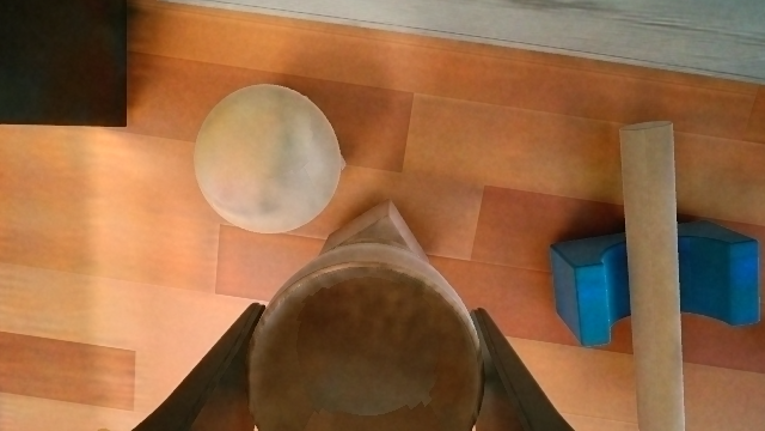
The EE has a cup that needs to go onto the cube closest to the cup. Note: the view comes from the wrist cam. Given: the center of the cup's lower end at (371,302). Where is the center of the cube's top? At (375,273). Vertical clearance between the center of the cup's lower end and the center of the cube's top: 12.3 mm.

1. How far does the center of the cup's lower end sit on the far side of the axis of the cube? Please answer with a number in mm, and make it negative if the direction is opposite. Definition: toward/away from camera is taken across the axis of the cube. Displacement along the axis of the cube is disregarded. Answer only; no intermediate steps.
5

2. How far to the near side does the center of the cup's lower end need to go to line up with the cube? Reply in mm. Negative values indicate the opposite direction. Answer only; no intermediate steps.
5

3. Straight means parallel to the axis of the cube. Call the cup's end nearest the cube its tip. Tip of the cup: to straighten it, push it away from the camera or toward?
Toward

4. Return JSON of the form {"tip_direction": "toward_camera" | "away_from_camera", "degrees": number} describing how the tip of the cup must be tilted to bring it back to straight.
{"tip_direction": "toward_camera", "degrees": 8}

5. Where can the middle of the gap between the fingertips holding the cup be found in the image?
(365,312)

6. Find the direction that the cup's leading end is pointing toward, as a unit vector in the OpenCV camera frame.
[0.00, -0.09, 1.00]

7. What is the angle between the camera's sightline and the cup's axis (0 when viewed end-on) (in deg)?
15

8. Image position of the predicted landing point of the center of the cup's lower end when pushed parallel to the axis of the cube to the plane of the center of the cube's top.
(373,288)

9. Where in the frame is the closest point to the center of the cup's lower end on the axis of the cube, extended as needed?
(373,286)
